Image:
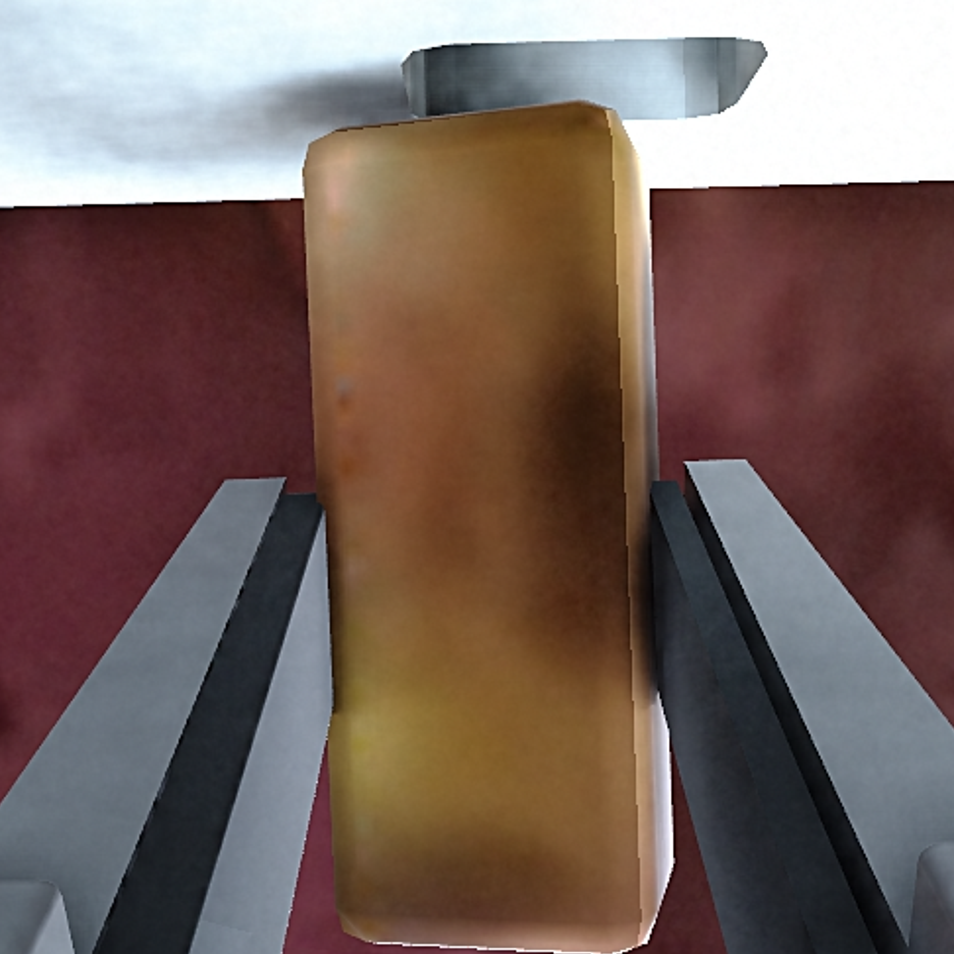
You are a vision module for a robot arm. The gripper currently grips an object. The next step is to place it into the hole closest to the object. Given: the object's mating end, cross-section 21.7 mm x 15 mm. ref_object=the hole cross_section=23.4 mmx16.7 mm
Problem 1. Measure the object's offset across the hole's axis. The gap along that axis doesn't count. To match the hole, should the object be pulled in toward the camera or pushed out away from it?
Pushed out
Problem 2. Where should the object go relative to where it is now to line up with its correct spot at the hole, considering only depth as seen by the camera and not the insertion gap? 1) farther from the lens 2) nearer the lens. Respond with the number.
1
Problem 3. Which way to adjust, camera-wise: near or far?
Far.
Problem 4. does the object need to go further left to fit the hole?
no
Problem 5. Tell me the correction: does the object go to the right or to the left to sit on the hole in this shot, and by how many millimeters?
To the right, 7.0 millimeters
